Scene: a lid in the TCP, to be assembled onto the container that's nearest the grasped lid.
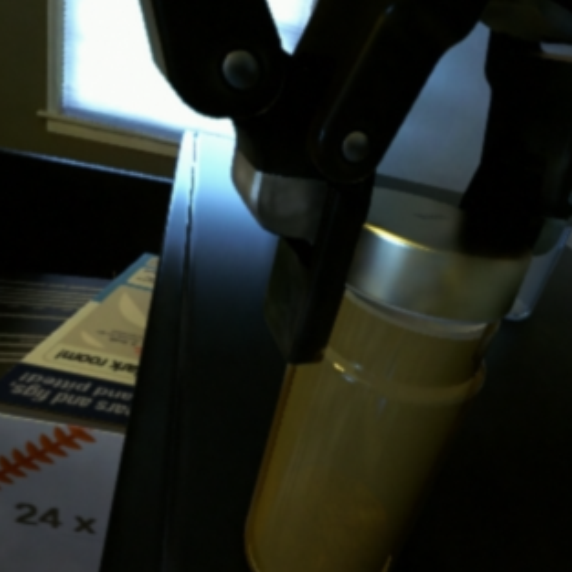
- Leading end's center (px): (413, 272)
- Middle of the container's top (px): (397, 329)
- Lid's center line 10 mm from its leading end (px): (426, 230)
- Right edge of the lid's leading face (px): (510, 304)
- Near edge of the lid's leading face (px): (397, 312)
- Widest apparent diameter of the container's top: 190 px
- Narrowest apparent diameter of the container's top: 93 px
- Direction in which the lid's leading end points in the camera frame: [-0.26, 0.90, 0.35]
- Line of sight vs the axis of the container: 61.3°
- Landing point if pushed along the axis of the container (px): (395, 320)
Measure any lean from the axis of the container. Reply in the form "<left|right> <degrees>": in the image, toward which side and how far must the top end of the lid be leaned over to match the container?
right 2.0
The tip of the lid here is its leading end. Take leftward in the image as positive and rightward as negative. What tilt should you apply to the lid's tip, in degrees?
2.0°
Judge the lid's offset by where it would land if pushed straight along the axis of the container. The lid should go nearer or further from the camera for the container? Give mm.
Nearer, 4 mm.
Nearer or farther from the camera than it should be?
farther
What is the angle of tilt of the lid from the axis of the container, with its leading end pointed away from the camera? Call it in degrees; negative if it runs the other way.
-1.7
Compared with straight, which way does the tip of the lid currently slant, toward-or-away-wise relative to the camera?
Toward the camera
